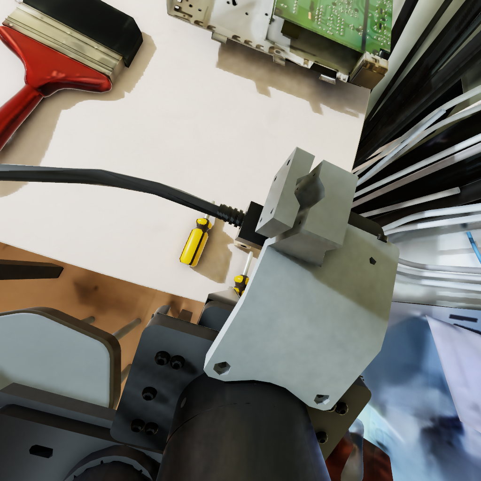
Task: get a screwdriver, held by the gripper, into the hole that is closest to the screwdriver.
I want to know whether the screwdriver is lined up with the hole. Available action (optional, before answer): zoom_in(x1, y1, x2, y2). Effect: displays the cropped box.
zoom_in(220, 220, 320, 320)
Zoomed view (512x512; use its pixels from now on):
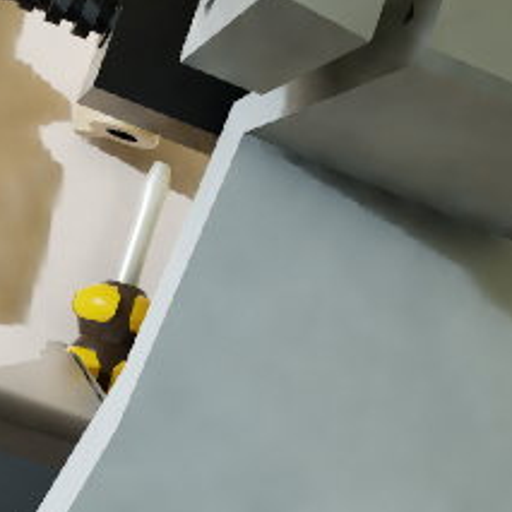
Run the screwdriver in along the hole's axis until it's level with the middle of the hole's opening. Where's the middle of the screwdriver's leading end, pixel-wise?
(166, 152)
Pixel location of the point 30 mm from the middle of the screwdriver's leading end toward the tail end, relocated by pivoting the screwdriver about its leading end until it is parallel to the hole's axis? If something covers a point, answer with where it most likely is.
(110, 314)
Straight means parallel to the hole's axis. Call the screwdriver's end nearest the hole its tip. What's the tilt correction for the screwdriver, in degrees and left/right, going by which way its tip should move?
2° right
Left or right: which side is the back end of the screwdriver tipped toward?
Right
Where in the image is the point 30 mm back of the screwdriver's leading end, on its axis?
(117, 314)
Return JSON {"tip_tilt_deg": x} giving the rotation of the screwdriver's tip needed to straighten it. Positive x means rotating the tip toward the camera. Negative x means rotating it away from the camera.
{"tip_tilt_deg": 7}
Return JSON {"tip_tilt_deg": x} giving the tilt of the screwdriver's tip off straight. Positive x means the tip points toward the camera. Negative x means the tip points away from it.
{"tip_tilt_deg": -7}
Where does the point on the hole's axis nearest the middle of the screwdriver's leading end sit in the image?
(117, 147)
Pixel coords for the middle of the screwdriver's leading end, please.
(162, 165)
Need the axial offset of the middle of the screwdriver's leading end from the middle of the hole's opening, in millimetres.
2.6 mm
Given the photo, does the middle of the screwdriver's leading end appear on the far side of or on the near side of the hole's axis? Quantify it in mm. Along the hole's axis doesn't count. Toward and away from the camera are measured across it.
Hard to tell from this view: probably between 1.0 mm to the near side and 9.0 mm to the far side. I'd look again from closer, or from another side.
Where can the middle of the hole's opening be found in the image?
(121, 135)
